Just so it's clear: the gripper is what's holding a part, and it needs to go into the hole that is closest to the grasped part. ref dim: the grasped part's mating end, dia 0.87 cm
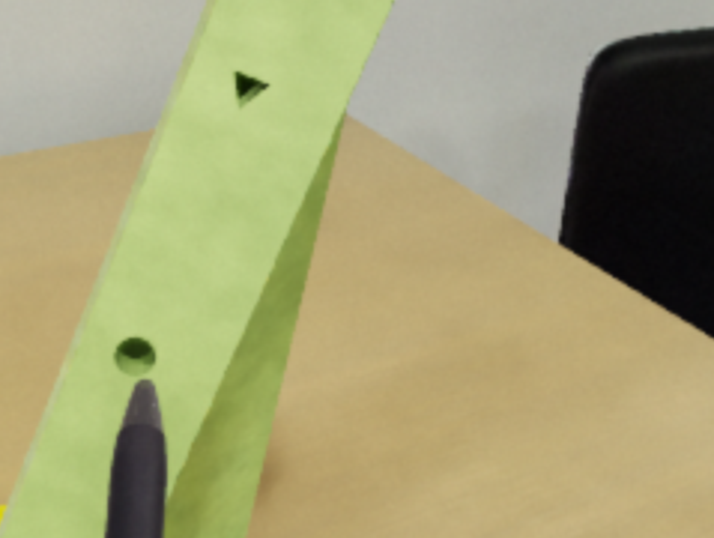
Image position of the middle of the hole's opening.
(135, 356)
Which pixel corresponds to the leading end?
(145, 384)
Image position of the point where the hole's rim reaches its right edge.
(155, 357)
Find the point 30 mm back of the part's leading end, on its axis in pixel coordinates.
(135, 506)
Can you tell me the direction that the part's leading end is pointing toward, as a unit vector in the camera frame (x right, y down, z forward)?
[0.09, -0.76, 0.64]
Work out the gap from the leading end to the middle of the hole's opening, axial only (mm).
32 mm
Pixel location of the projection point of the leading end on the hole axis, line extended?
(133, 409)
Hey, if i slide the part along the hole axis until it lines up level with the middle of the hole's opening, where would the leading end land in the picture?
(145, 334)
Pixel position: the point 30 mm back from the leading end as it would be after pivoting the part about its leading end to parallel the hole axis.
(145, 443)
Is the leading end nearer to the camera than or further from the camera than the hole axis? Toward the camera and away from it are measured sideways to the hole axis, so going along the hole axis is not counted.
nearer
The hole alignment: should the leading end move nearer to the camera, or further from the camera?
further
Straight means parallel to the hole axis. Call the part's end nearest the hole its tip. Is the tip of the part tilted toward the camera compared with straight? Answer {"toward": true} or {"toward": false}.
{"toward": true}
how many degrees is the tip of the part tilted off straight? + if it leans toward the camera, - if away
+29°
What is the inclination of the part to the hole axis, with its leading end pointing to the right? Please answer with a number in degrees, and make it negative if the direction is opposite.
3
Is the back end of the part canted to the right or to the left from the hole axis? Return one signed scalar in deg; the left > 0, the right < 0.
3
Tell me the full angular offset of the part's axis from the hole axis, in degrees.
29°
